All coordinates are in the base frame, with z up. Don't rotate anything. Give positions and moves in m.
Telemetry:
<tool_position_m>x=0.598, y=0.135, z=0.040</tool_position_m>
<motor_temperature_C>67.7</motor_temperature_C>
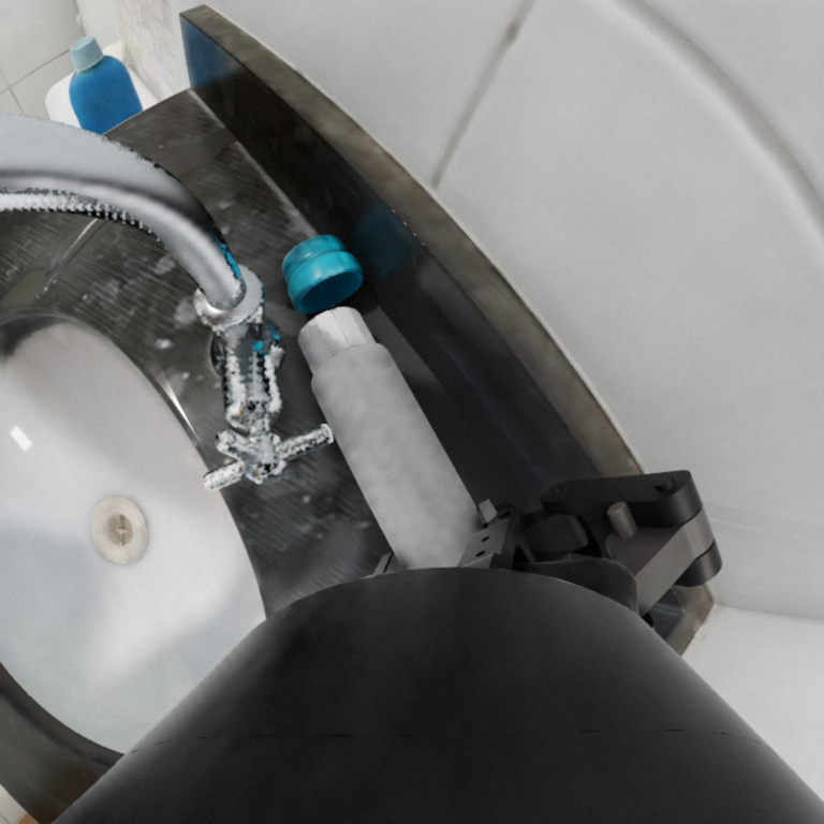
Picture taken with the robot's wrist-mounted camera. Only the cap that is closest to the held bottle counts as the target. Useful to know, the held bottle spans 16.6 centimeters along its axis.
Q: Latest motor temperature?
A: 67.7 C
